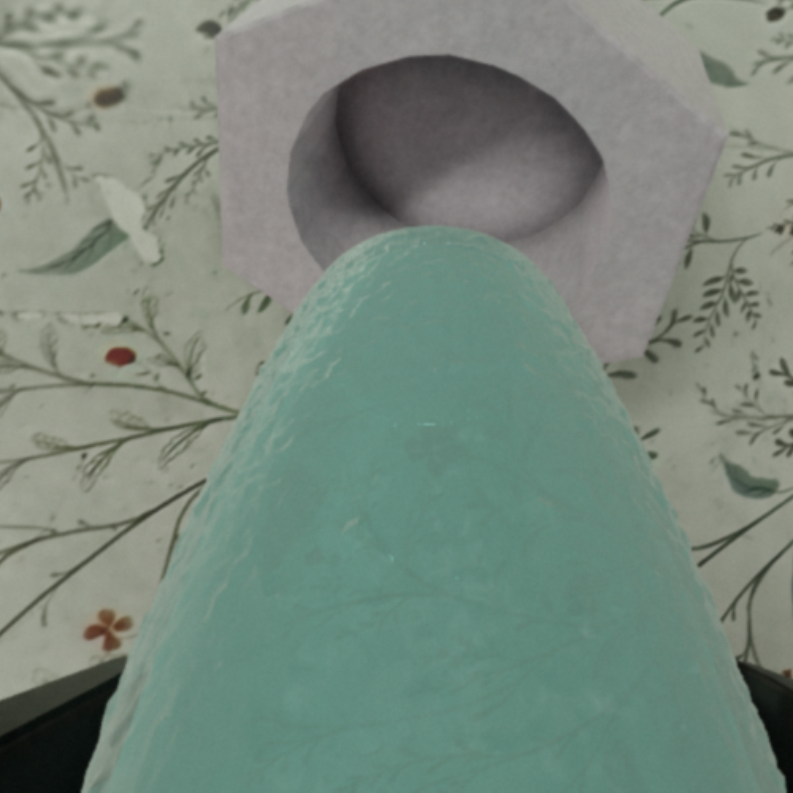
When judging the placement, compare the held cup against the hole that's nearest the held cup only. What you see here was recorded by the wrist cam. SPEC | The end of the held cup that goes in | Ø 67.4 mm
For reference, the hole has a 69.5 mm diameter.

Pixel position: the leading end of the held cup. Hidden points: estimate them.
(432, 325)
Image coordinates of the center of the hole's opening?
(444, 209)
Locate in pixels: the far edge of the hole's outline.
(412, 326)
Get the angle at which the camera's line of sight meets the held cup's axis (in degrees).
42.4 deg
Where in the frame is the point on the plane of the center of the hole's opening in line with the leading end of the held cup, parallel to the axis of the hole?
(445, 278)
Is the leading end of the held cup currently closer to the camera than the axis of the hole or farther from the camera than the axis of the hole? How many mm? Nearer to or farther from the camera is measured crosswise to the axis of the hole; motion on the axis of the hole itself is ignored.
farther, 18 mm
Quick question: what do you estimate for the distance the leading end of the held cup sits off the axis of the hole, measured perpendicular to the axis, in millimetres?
18 mm
